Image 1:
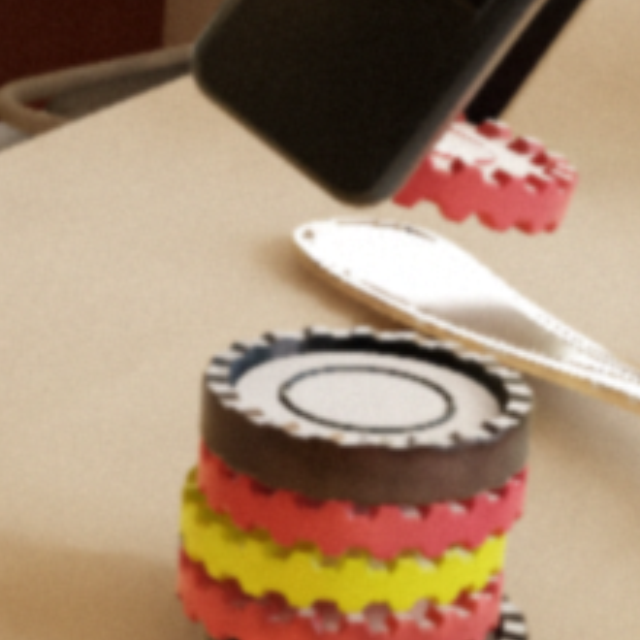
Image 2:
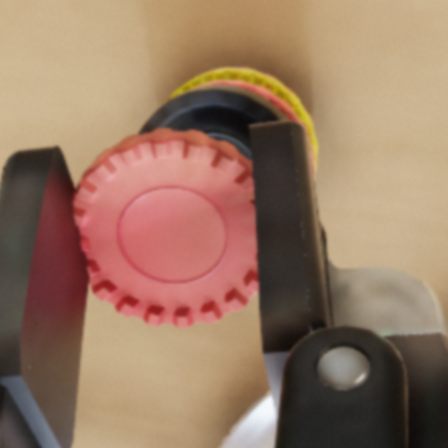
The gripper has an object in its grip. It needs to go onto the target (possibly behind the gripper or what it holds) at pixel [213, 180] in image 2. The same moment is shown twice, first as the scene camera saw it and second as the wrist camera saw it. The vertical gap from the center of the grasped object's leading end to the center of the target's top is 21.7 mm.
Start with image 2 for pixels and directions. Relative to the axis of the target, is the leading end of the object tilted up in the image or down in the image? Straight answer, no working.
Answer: up

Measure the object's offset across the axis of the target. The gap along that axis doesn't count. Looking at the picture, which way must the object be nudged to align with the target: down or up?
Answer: Up

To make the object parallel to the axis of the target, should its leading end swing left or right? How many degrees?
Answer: 11 degrees right

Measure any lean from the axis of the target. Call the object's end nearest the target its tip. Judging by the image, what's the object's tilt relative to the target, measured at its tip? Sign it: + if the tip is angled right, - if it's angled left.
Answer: -11°
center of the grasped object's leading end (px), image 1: [398, 171]
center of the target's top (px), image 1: [368, 382]
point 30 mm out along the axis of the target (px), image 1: [394, 79]
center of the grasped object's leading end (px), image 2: [175, 224]
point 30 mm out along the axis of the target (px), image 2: [166, 231]
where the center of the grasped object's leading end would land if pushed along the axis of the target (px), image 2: [207, 188]
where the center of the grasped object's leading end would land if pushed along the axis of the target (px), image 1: [379, 389]

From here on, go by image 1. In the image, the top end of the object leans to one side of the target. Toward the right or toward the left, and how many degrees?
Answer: Toward the right, 14°

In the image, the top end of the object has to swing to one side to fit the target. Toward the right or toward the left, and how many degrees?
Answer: Toward the left, 14°
